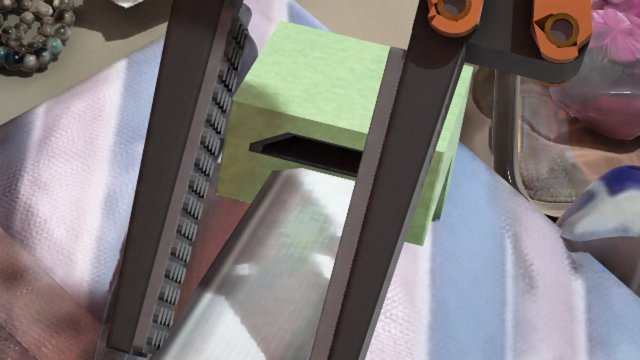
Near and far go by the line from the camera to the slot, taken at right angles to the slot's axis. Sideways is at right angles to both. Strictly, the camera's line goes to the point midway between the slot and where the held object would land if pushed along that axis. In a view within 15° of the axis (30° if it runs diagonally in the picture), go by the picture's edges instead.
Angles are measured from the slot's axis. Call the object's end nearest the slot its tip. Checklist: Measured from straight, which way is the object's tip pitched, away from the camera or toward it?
The tip is pitched 6° away from the camera.
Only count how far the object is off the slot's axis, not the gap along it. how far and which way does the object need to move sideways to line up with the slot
3.8 mm left
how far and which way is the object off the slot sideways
3.8 mm right
